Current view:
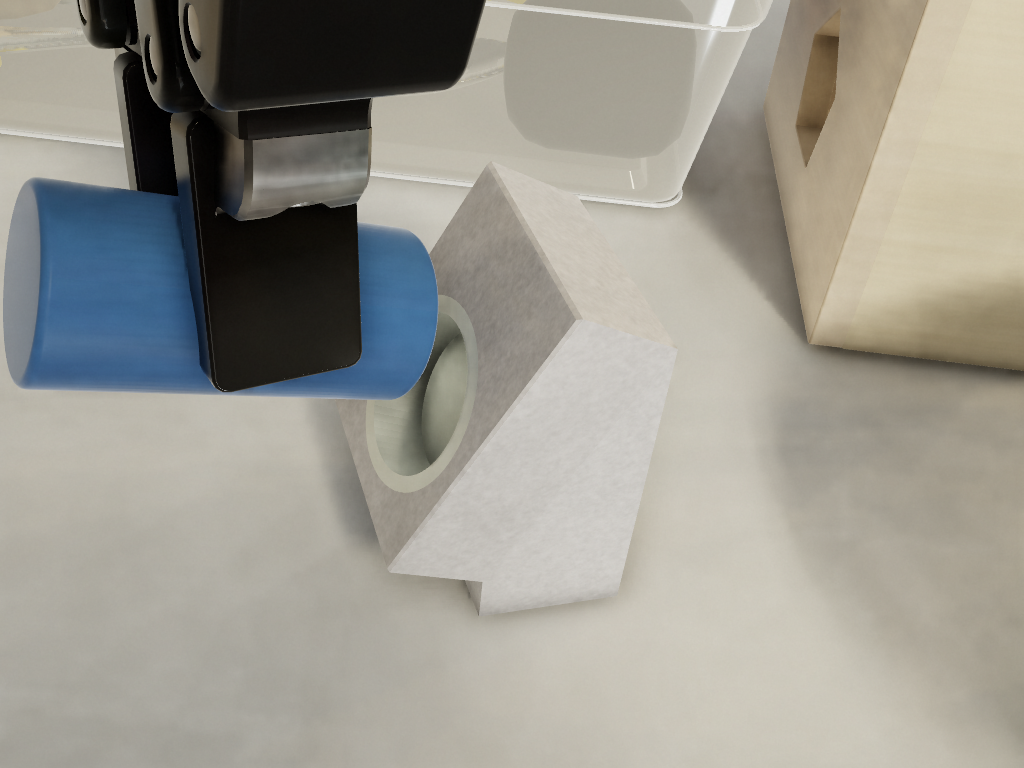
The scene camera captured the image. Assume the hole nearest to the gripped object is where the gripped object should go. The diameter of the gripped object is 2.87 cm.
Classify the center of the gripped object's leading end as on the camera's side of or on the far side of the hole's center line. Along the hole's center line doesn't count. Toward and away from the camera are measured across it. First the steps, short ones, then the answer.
Leading end at (396, 314), hole at (417, 392)
Gap along the axis ≈ 9.4 mm
Pushed straight in, it lands at (442, 327)
Its miss has a component of 8.3 px towards the camera
Scale that way ≈ 3.02 px/mm
Offset = 8.3 / 3.02 = 2.7 mm
Answer: Camera's side
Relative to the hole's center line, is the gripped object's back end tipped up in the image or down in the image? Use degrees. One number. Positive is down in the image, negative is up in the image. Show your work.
Leading end at (396, 314)
50 mm back along its center line: (80, 288)
If it were straight, that would be at (90, 229)
The difference has a component of 59.1 px down in the image
At about 7.2 px/mm, that's 59.1 / 7.2 = 8.2 mm
Its back end leans asin(8.2 / 50) = 9° that way, so its leading end points up in the image
Answer: 9
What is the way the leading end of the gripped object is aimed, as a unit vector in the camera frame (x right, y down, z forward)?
[0.82, 0.04, 0.58]
